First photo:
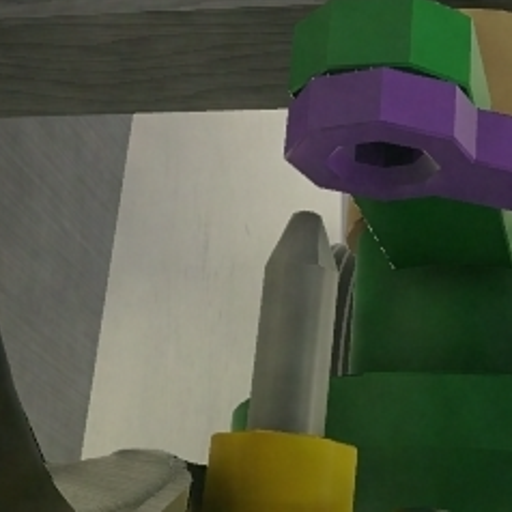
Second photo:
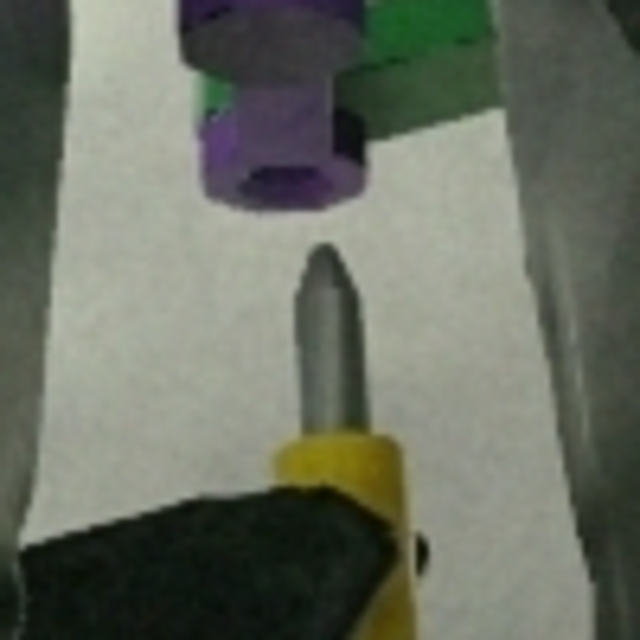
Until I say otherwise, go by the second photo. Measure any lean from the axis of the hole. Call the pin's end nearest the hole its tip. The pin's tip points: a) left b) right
a

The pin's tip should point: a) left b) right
b

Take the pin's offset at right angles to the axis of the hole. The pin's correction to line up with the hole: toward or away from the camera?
Toward

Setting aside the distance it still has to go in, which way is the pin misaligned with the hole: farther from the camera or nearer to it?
Farther

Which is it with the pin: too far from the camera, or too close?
Too far from the camera, 6.0 mm.

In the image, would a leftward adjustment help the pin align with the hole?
Yes

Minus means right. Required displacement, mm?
3.9 mm
